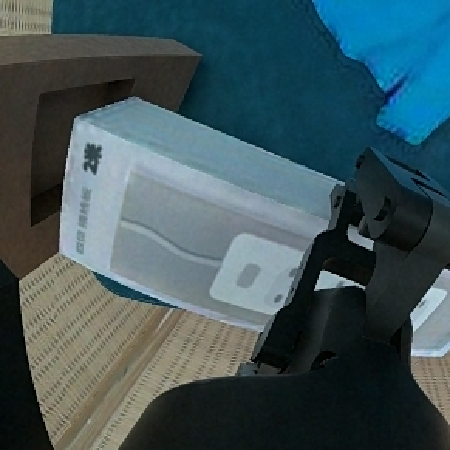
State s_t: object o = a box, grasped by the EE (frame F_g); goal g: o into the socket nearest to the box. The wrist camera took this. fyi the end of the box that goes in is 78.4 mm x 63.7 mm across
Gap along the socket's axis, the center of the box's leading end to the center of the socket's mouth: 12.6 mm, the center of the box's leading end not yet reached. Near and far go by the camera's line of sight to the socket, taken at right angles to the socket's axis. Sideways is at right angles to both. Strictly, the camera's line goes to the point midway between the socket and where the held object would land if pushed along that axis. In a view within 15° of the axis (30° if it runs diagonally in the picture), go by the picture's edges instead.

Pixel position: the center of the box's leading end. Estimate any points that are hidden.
[93, 170]
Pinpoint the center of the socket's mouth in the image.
[78, 151]
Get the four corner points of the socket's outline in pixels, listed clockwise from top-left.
[39, 93], [135, 78], [104, 185], [30, 228]
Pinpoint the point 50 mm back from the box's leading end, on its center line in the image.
[172, 206]
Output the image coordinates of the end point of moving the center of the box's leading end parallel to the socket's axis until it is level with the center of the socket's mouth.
[78, 157]
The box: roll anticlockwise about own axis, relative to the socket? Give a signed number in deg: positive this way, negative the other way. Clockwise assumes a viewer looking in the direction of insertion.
-6
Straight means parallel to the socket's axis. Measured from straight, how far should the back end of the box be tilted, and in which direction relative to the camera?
7°, toward the camera
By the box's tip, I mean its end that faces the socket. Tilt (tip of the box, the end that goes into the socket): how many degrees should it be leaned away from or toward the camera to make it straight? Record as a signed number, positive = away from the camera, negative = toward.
7°
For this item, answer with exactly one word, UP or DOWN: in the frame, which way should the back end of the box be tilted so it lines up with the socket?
DOWN
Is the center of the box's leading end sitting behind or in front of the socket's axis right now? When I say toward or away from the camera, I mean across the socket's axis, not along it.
behind
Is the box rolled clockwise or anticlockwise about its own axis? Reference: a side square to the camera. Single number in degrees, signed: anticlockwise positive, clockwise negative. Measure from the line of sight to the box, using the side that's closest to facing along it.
32
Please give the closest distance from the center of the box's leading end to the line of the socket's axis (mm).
5 mm
